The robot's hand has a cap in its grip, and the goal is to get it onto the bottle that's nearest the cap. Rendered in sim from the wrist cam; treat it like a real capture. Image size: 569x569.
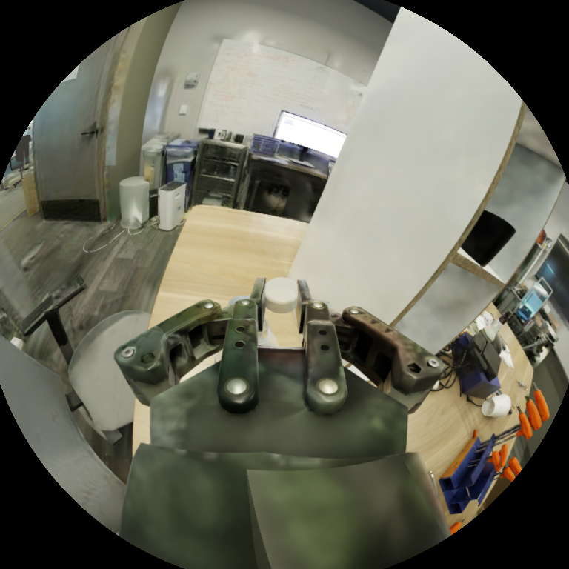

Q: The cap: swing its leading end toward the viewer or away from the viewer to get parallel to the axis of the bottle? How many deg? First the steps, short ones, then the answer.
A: If it were straight, the cap would be seen about 47° from end-on
It's seen about 41° from end-on
Its top leans 47 - 41 = 6° toward the viewer, so its leading end points away from the viewer
Final answer: 6 degrees toward
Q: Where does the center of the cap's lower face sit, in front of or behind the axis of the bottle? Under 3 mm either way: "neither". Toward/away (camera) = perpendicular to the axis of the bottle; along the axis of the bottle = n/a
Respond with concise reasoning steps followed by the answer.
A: Leading end at (281, 299), bottle at (257, 322)
Gap along the axis ≈ 35.6 mm
Pushed straight on, it lands at (268, 327)
Its miss has a component of 0.9 px toward the viewer
Scale that way ≈ 0.93 px/mm
Offset = 0.9 / 0.93 = 1.0 mm
Final answer: neither
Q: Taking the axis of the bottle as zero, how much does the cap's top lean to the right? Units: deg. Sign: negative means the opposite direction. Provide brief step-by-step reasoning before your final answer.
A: Leading end at (281, 299)
10 mm back along its center line: (281, 290)
If it were straight, that would be at (285, 290)
The difference has a component of 3.5 px to the left
At about 1.46 px/mm, that's 3.5 / 1.46 = 2.4 mm
Its top leans asin(2.4 / 10) = 14° that way, so its leading end points to the right
Final answer: -14
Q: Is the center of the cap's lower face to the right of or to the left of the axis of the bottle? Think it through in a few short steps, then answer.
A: Leading end at (281, 299), bottle at (257, 322)
Gap along the axis ≈ 35.6 mm
Pushed straight on, it lands at (268, 327)
Its miss has a component of 12.0 px to the right
Scale that way ≈ 1.19 px/mm
Offset = 12.0 / 1.19 = 10.1 mm
Final answer: Right
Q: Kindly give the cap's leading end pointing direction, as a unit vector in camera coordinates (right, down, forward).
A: [-0.05, 0.71, 0.70]
